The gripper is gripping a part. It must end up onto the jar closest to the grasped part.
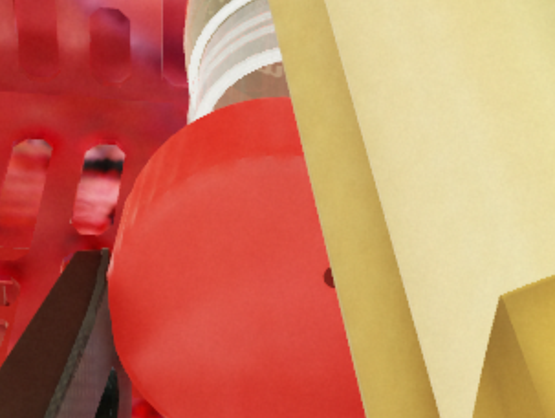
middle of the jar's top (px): [311, 148]
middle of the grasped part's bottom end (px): [285, 251]
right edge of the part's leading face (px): [452, 253]
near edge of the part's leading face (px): [286, 94]
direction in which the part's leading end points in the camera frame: [0.03, -0.37, 0.93]
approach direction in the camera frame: [0.01, -0.61, 0.79]
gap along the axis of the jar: 22 mm
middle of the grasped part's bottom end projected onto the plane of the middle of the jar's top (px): [287, 147]
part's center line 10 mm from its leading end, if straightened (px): [284, 307]
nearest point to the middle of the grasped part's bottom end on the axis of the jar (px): [312, 253]

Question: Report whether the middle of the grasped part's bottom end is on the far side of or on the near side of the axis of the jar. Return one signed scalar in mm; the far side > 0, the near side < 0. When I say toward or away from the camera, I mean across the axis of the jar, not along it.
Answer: 0

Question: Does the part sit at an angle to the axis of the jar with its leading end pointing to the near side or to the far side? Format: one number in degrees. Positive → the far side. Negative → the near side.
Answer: 16

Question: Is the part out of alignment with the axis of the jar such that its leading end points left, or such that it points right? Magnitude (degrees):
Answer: 1 degree right
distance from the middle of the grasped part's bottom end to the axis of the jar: 3 mm
